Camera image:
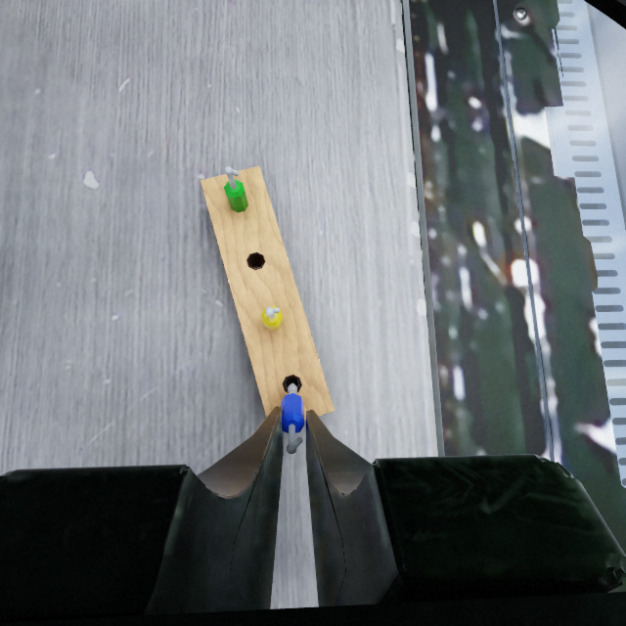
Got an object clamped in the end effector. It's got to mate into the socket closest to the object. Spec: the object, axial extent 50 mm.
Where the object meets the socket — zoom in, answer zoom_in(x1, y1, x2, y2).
zoom_in(250, 340, 350, 440)
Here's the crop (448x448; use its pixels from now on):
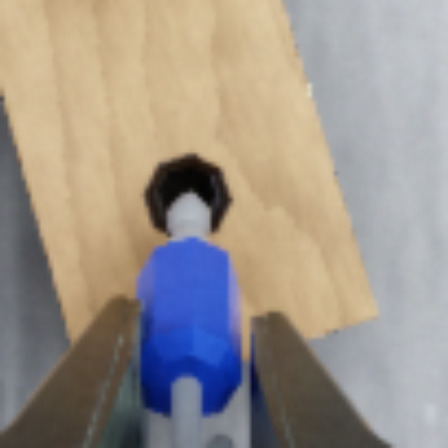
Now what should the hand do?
Swing the object's tail end 24.7° toward the top of the picture, pivoting on its leading end. Then slide it straight in.
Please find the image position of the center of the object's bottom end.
[189, 198]
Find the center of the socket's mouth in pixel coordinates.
[187, 198]
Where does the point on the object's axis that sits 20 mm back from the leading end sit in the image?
[188, 296]
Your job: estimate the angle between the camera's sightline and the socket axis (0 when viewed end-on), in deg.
2.3
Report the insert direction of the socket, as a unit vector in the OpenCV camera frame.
[-0.06, 0.16, 0.99]
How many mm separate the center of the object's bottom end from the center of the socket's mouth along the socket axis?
Can't tell exactly from nearly end-on: about 0 to 6 mm. A side view would help.
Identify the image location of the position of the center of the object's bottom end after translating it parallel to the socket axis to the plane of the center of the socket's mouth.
[189, 198]
